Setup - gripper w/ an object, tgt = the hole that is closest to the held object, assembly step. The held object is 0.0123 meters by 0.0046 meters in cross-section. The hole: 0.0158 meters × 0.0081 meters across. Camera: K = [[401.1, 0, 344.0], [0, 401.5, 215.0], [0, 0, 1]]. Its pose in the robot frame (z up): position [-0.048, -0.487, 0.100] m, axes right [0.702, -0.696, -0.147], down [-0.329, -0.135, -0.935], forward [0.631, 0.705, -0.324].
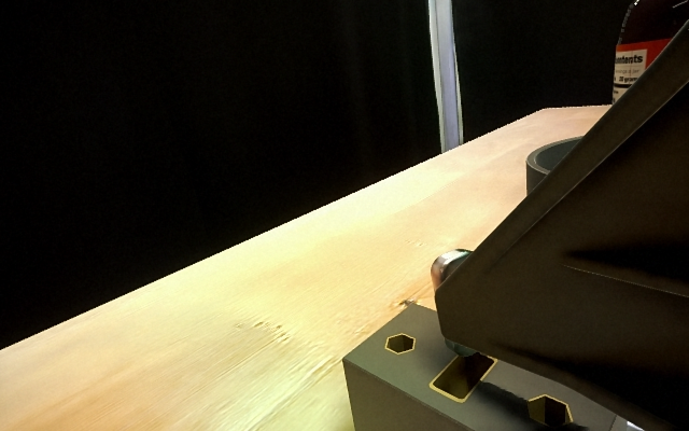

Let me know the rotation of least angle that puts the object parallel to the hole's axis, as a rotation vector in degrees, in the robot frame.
[8, -1, 0]

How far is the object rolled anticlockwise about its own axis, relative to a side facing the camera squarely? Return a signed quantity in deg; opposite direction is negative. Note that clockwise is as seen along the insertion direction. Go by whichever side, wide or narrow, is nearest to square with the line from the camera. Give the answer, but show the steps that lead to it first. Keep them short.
Across its leading end, its midline runs from (455,358) to (487,340)
Square to the camera, that would run from (450,351) to (493,346)
So it's rolled about 36° anticlockwise
Answer: 36

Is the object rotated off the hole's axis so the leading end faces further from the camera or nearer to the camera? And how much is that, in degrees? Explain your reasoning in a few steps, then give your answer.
Leading end at (471,349)
20 mm back along its center line: (457,275)
If it were straight, that would be at (468,277)
The difference has a component of 3.6 px further from the camera
At about 2.08 px/mm, that's 3.6 / 2.08 = 1.7 mm
Its back end leans asin(1.7 / 20) = 5° that way, so its leading end points nearer to the camera
Answer: Nearer, 5 degrees

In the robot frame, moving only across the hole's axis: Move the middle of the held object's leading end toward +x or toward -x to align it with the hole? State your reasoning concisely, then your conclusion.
Move to the right ≈ -2.1 mm, along [0.52, -0.86, 0.00]
Move further from the camera ≈ -5.9 mm, along [0.86, 0.52, 0.00]
x: -2.1 × 0.52 + -5.9 × 0.86 = -6.2 mm
Answer: -x

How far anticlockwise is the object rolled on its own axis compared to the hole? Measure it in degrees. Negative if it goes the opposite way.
-19

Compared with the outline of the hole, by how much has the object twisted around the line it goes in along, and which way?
Clockwise, 19°.

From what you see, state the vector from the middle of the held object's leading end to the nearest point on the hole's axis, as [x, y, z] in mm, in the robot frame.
[-6.1, -1.3, 0.0]

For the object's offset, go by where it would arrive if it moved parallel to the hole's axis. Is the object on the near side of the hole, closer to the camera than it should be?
No

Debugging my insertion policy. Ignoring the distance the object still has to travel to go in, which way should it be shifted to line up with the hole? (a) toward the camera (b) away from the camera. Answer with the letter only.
a

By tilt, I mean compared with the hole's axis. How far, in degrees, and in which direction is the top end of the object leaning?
7° to the left

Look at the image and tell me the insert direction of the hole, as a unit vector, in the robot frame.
[0.00, 0.00, -1.00]

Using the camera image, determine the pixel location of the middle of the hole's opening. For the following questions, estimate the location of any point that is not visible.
(464,372)

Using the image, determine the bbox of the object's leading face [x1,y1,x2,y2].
[449, 336, 494, 362]

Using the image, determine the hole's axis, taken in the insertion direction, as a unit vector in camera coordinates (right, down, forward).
[0.15, 0.93, 0.32]

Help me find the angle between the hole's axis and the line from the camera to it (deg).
49 degrees

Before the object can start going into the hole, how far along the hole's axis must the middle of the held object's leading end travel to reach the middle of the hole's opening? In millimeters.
2.1 mm

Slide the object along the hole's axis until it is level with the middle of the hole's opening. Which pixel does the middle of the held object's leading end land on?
(472,356)

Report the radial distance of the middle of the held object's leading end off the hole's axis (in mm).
6.3 mm
